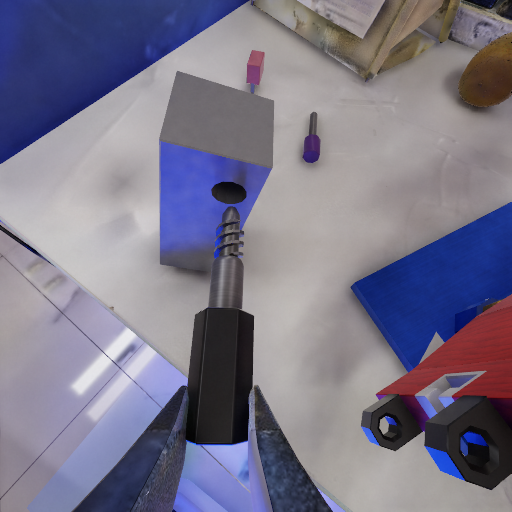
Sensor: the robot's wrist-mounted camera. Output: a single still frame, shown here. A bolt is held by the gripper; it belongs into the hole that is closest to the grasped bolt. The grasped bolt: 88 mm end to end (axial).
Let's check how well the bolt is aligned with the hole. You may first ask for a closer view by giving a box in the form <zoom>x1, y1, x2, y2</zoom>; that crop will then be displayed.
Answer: <zoom>140, 120, 330, 310</zoom>
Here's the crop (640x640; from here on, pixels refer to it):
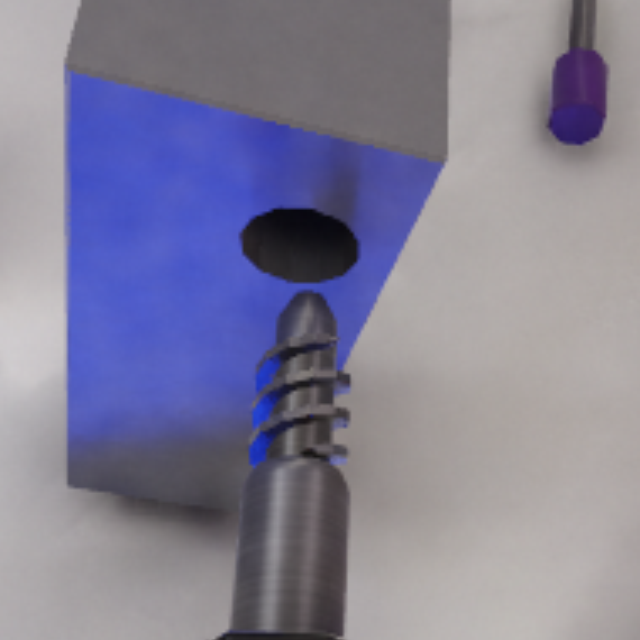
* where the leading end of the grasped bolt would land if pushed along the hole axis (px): [310, 278]
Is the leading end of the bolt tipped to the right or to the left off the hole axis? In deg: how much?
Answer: 1 degree left
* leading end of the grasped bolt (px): [309, 297]
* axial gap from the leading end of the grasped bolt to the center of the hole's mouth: 3 mm
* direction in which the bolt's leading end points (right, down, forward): [0.02, -0.91, 0.42]
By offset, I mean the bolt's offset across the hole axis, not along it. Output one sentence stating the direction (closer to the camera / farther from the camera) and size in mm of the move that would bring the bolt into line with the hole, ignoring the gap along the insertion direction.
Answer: Move it 6 mm closer to the camera.
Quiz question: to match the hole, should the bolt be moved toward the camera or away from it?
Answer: Toward it
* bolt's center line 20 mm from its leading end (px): [300, 433]
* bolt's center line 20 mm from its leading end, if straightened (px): [296, 432]
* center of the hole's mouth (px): [299, 247]
